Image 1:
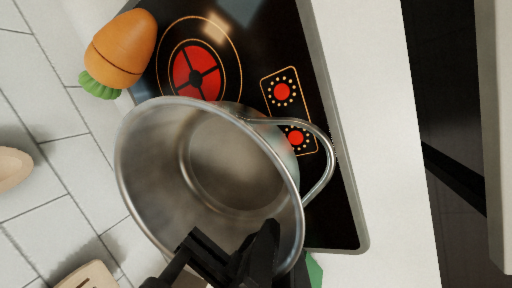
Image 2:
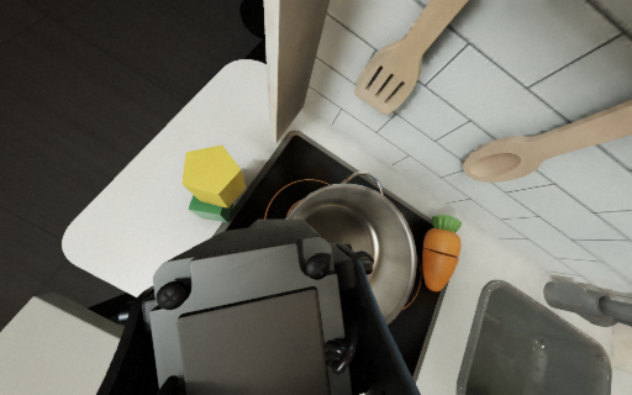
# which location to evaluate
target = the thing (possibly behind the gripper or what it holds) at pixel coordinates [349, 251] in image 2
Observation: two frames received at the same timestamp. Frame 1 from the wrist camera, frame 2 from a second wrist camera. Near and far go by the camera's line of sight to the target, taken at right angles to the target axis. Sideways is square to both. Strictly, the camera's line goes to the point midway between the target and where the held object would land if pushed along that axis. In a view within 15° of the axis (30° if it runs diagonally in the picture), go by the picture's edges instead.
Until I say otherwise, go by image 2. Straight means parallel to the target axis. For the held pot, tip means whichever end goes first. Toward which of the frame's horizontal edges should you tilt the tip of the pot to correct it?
Toward the bottom edge
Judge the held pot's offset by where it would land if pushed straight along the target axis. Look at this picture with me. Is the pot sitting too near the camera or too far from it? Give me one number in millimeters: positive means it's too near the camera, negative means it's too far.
+27 mm
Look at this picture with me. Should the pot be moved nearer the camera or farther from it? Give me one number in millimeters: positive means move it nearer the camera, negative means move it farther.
-27 mm
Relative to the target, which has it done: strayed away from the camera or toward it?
toward
